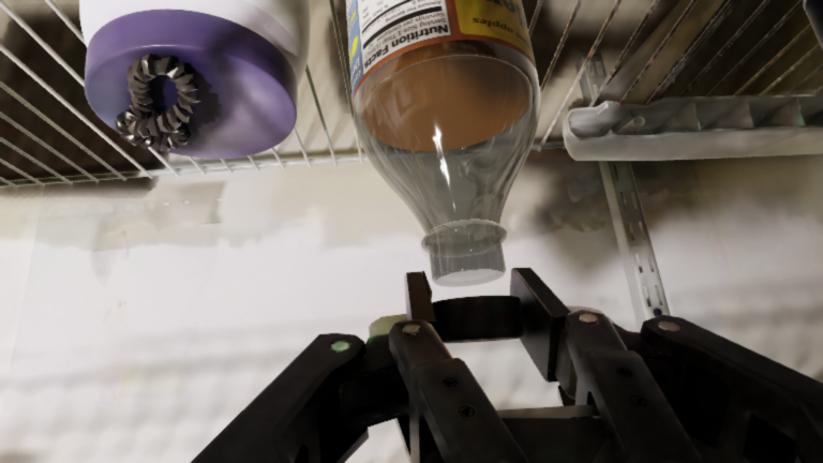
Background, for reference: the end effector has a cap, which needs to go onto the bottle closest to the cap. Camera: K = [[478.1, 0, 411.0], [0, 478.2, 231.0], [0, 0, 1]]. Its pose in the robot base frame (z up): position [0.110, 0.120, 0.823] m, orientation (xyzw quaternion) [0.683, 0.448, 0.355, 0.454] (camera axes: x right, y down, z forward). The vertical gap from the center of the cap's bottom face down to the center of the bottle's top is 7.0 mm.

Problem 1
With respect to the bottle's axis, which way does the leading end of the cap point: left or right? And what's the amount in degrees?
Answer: right, 1.9°
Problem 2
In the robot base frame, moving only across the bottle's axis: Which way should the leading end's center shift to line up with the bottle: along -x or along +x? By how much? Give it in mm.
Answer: -x, 4 mm
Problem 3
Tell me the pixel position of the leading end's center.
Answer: (474, 301)
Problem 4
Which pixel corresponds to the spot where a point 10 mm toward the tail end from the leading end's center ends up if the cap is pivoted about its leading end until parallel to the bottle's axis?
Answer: (477, 331)
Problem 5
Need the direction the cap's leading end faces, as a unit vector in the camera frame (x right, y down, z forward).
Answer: [-0.06, -0.96, 0.26]
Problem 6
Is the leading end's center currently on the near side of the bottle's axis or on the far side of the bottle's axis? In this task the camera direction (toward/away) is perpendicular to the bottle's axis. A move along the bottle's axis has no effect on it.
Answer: far side
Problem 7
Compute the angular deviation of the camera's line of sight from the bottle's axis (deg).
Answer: 76.8°
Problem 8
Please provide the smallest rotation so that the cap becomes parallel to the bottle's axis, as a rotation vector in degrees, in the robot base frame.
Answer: [-3, -4, 0]
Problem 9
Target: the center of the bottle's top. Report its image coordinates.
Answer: (468, 279)
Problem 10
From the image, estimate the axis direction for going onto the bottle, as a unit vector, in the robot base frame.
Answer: [0.00, 0.00, -1.00]
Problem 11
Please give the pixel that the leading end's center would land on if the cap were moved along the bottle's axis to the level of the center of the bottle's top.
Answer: (471, 281)
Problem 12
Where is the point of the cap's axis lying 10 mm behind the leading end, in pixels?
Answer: (476, 332)
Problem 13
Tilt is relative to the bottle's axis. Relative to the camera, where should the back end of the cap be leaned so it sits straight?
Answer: Toward the camera
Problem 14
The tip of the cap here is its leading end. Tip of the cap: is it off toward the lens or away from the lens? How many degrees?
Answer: Toward the lens, 4.3°
